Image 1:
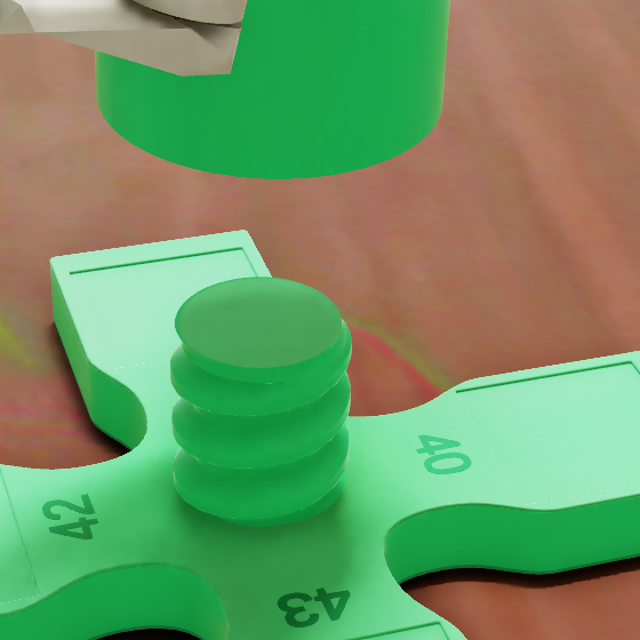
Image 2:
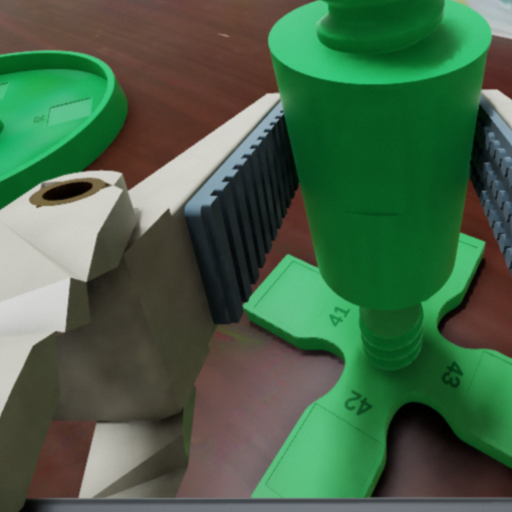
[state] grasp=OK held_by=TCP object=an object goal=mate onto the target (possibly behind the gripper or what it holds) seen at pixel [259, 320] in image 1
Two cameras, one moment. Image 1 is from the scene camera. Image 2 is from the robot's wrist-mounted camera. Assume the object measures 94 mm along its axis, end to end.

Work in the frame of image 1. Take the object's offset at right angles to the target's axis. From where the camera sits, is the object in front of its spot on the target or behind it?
behind
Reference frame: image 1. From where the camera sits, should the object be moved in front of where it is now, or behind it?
in front
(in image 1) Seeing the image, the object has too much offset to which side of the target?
The right
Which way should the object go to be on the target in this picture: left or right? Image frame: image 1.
left
